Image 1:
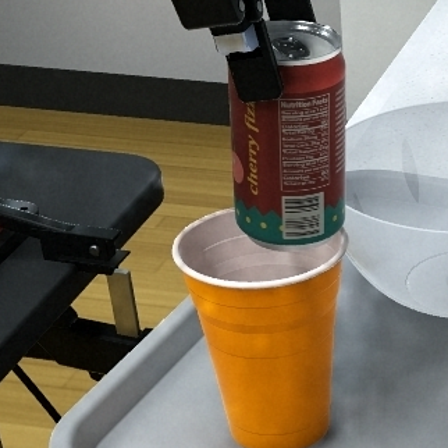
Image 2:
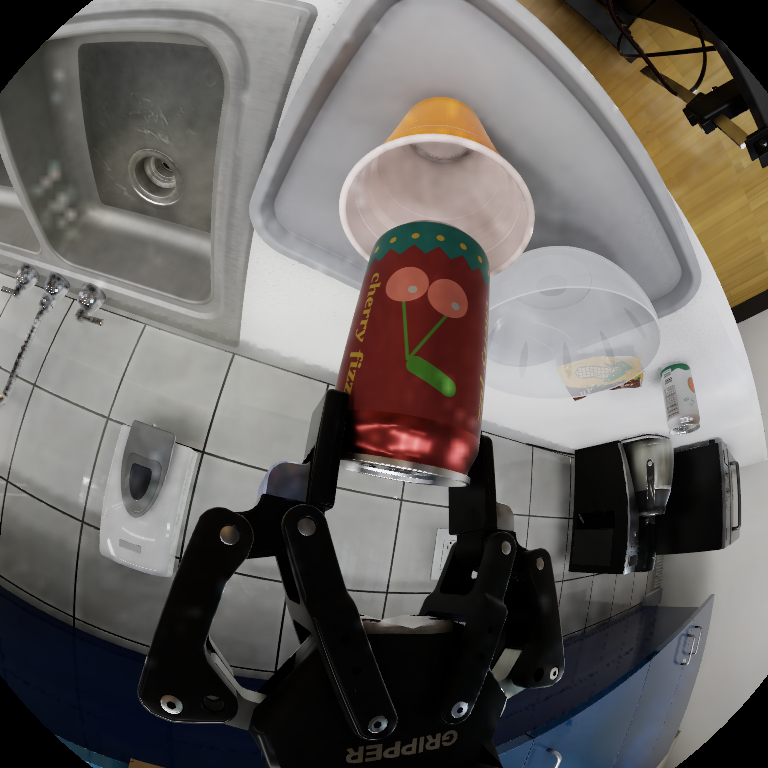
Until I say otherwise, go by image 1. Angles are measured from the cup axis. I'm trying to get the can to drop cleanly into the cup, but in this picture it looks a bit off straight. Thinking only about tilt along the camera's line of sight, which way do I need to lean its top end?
Away from the camera
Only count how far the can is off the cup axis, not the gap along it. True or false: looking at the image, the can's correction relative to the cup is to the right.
False
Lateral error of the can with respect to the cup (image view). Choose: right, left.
Right
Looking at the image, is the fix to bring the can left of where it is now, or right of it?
The fix is to bring it left.
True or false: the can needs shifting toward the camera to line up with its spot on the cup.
True
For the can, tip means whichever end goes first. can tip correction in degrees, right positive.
3
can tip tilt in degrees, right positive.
-3
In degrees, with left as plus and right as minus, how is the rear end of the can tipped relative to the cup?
-3°
